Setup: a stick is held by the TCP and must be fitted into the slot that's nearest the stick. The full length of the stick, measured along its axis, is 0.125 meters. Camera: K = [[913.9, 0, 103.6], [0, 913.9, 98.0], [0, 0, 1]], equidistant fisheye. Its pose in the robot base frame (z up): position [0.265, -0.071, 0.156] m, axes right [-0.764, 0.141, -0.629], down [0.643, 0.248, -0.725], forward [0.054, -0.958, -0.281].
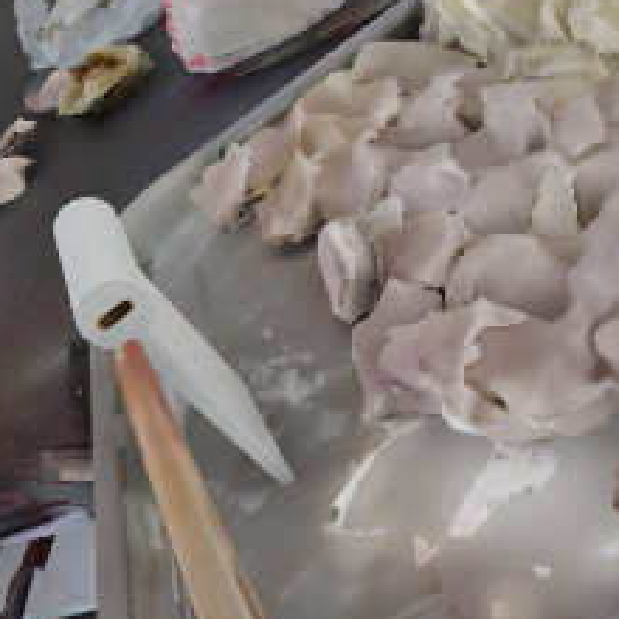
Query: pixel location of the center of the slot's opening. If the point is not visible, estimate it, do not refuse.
[115, 314]
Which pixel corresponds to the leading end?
[124, 347]
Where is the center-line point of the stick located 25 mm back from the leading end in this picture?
[151, 416]
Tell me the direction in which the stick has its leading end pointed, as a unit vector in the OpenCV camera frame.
[-0.17, -0.25, 0.95]
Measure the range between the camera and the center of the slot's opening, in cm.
19.2 cm
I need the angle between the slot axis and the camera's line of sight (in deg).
29°
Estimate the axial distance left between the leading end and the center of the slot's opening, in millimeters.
8.1 mm
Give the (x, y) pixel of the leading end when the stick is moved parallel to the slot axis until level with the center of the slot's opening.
[118, 328]
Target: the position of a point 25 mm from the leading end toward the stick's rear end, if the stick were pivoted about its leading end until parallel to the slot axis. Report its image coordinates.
[147, 416]
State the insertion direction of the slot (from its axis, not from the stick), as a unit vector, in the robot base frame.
[0.00, -1.00, 0.00]
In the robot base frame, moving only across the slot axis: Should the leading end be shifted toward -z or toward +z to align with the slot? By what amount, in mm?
+z, 3.1 mm
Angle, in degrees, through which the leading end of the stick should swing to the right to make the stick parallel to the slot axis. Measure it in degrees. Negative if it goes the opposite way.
1
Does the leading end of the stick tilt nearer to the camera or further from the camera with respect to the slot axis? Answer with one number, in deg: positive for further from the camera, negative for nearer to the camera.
-1
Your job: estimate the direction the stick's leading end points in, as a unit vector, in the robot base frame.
[0.02, -1.00, 0.02]
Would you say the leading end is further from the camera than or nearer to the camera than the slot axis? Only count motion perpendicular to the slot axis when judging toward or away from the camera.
Further
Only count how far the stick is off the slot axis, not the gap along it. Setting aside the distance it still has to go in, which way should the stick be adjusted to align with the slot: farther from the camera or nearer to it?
Nearer
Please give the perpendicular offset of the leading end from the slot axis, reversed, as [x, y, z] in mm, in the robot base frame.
[-1.6, 0.0, 3.1]
